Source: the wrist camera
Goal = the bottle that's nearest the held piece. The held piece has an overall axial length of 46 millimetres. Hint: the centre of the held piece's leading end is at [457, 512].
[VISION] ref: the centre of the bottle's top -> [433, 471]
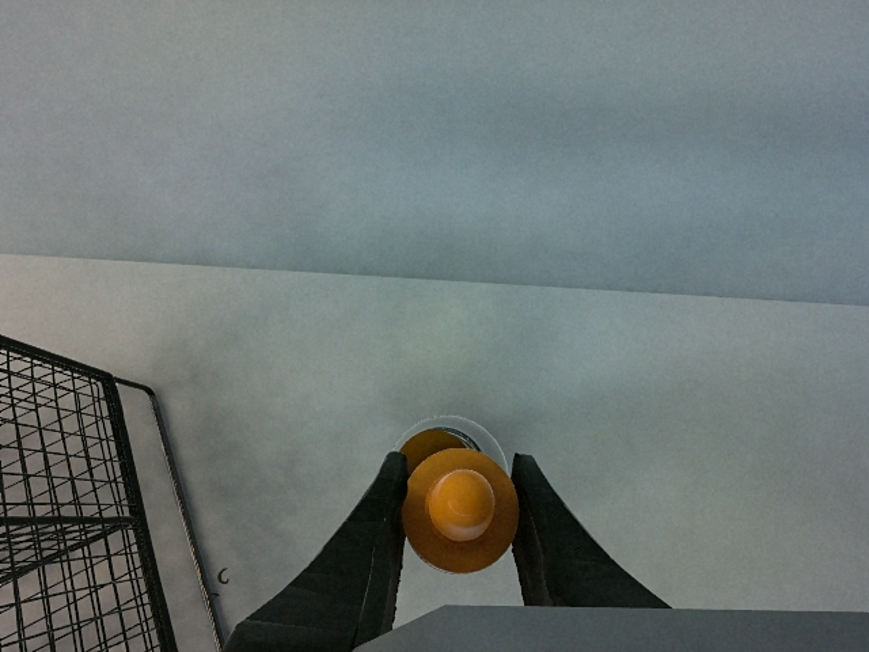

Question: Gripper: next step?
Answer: Swing the held piece's tail end 5° to the left and 6° toward the bottom of the picture, pivoting on its leading end. Shift the held piece 7.7 mm to the left and 11.9 mm toward the top of the picture. Then slide it straight on.
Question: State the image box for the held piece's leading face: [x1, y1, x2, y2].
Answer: [402, 456, 512, 574]
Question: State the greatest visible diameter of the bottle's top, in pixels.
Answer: 85 px
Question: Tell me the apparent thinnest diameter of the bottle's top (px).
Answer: 80 px
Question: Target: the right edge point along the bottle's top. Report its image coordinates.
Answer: [474, 470]
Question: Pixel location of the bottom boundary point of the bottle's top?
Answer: [433, 514]
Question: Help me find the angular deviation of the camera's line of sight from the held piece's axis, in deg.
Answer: 4°
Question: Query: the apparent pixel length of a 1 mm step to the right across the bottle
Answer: 3.2
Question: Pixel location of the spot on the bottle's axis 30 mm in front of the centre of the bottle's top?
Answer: [423, 466]
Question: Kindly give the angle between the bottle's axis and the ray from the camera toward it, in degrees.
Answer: 5°
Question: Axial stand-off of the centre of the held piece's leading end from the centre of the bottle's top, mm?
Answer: Hard to tell from nearly end-on: about 0 to 15 mm. A look from the side would settle it.
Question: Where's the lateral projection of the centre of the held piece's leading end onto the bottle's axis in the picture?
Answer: [431, 469]
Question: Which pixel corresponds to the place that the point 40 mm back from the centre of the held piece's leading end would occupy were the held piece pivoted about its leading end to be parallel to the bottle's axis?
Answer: [450, 520]
